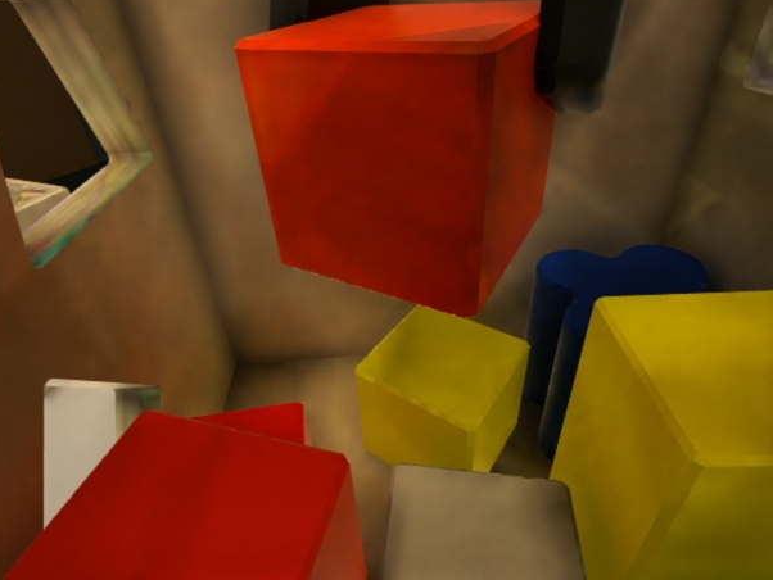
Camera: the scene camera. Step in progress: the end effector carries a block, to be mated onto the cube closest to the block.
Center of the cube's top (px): [442, 354]
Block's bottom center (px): [414, 238]
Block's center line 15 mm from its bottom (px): [412, 136]
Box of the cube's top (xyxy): [350, 298, 533, 433]
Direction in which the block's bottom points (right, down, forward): [0.08, 0.82, 0.56]
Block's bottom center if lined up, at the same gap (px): [447, 188]
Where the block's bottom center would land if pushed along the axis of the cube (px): [417, 416]
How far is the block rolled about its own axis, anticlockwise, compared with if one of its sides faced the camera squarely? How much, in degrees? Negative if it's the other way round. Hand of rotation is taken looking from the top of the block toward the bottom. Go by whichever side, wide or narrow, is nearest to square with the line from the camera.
-27
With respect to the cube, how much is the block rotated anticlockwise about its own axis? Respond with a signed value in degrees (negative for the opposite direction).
+6
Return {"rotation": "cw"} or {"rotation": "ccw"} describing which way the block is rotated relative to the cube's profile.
{"rotation": "ccw"}
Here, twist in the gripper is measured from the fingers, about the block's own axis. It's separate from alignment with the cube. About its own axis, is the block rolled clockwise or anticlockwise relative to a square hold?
Clockwise
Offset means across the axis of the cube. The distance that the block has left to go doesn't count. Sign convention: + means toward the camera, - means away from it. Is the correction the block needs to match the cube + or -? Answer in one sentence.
The correction is -.
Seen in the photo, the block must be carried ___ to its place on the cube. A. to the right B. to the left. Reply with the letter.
A
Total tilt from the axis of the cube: 0°
